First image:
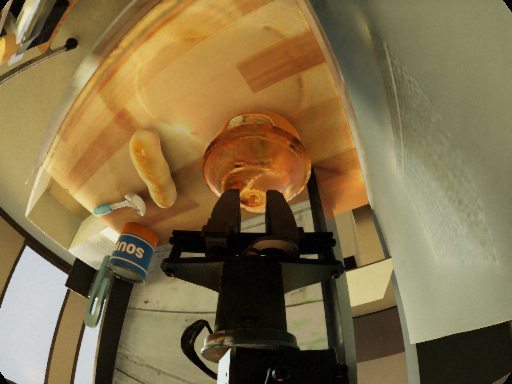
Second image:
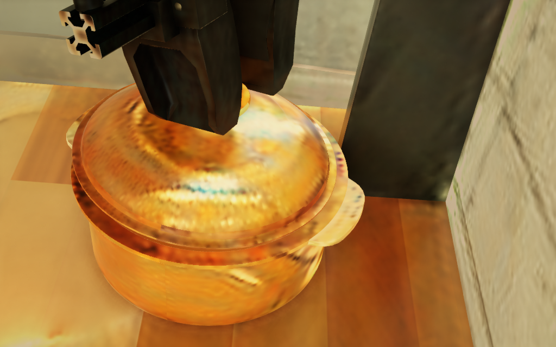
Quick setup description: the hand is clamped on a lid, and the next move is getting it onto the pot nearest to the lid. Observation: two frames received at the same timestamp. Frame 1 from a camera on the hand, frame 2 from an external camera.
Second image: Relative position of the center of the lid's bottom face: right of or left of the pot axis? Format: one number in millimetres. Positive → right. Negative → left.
-1.4

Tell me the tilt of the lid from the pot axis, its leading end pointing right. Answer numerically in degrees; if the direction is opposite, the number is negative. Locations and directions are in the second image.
-4

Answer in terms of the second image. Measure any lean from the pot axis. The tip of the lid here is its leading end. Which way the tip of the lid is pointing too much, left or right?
It points too much to the left.

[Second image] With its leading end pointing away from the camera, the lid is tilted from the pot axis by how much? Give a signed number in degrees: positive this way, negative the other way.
1

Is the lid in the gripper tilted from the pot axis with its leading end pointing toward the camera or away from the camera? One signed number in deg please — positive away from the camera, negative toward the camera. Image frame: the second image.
1

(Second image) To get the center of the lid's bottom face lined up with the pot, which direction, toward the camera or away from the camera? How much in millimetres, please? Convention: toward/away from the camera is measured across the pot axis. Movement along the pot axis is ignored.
0.7 mm away
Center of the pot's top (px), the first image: [256, 172]
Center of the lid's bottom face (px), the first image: [254, 175]
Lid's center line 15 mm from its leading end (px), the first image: [254, 190]
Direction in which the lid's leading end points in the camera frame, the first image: [0.01, -0.75, 0.66]
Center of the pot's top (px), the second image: [211, 162]
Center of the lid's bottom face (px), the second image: [207, 152]
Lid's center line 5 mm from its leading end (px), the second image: [209, 140]
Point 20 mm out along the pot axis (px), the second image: [213, 113]
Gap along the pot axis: 4.9 mm
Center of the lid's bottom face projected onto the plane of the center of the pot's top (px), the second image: [207, 163]
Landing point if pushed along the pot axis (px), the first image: [254, 172]

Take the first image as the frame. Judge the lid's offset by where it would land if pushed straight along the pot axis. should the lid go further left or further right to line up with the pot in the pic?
further right

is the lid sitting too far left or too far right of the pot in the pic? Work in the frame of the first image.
too far left

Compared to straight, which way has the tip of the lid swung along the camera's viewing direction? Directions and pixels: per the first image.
Toward the camera

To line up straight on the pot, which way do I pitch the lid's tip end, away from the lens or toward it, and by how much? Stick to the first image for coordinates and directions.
Away from the lens, 4°

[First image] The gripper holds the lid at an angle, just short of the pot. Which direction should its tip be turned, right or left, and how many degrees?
Right, 2 degrees
